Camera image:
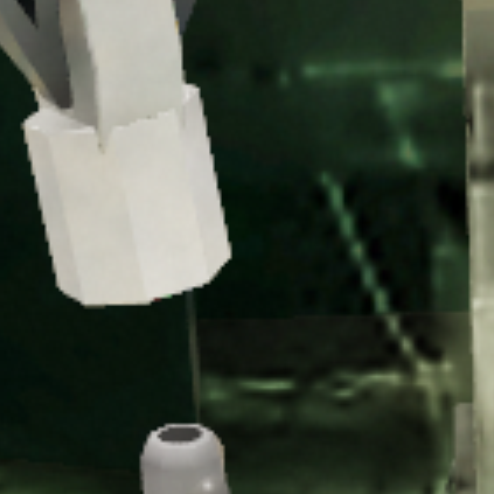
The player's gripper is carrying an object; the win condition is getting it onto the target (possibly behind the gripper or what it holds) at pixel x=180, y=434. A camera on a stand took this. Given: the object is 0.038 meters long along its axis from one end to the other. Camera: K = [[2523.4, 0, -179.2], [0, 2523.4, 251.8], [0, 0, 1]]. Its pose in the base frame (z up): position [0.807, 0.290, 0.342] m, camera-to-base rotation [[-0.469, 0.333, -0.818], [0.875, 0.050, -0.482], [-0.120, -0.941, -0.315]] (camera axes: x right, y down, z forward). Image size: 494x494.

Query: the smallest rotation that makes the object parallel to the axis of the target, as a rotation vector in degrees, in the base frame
[-6, -2, 0]
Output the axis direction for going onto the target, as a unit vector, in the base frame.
[0.00, 0.00, -1.00]
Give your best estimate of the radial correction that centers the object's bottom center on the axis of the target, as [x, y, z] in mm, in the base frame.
[-0.6, 2.1, 0.0]
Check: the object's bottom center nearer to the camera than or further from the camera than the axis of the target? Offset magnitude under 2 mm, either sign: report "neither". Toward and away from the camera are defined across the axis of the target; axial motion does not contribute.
neither
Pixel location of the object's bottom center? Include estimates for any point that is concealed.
(145, 275)
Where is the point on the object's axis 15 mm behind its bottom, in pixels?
(115, 133)
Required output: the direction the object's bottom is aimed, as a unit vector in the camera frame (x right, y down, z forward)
[0.23, 0.93, 0.28]
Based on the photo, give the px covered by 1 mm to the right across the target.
9.9
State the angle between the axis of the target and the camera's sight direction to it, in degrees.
67
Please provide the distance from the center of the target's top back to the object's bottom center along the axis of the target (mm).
17.3
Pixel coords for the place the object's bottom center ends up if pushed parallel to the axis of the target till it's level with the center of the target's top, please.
(158, 435)
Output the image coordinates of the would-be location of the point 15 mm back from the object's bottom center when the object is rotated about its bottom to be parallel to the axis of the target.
(132, 131)
